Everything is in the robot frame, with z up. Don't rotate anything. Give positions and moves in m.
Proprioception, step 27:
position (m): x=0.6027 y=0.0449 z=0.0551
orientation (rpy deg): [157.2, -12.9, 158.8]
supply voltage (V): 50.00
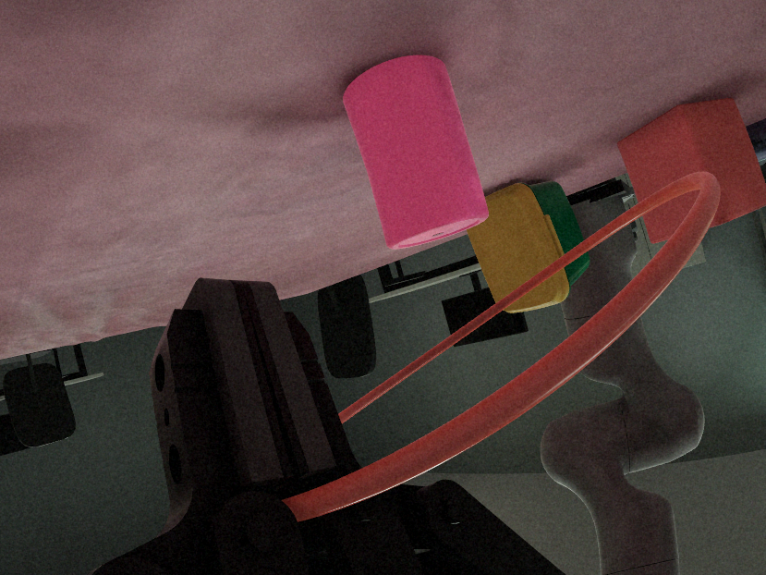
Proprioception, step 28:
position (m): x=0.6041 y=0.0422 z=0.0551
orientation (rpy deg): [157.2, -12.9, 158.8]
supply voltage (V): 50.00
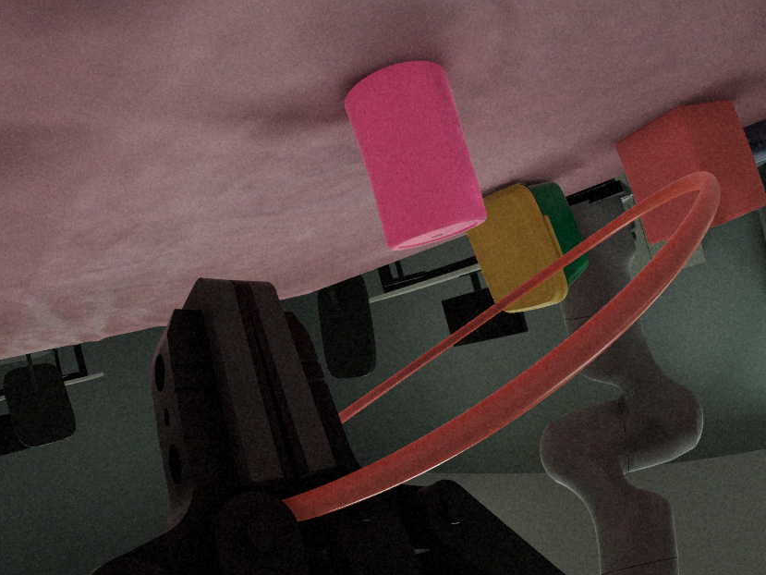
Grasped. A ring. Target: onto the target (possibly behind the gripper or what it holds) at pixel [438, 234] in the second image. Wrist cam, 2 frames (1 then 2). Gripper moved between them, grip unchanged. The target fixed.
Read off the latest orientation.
[157.2, -12.9, 158.8]
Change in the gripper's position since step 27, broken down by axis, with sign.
x=0.0014 y=-0.0027 z=0.0000
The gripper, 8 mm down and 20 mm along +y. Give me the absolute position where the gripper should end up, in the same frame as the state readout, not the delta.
x=0.6041 y=0.0622 z=0.0471
